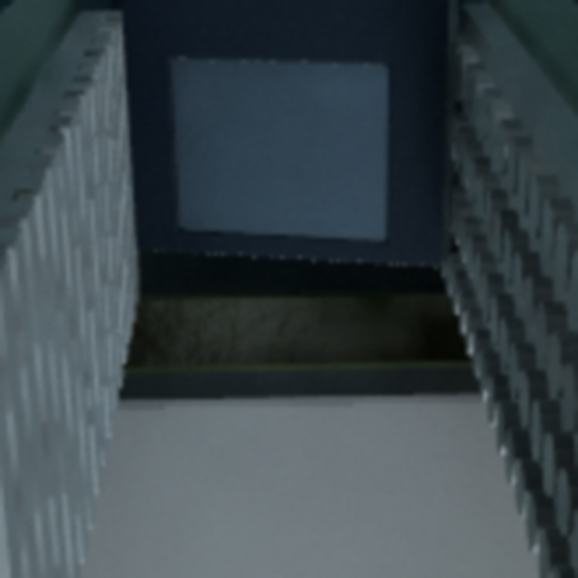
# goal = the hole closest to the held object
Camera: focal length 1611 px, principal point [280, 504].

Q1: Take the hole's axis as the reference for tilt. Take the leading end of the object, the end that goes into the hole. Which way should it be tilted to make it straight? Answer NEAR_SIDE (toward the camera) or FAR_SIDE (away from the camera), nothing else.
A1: FAR_SIDE

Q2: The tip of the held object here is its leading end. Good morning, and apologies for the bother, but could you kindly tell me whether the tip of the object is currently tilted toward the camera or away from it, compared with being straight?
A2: Toward

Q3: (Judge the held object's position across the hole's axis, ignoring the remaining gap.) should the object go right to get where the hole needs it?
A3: yes

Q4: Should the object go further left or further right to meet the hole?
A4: right

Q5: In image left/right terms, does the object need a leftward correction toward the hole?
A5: No
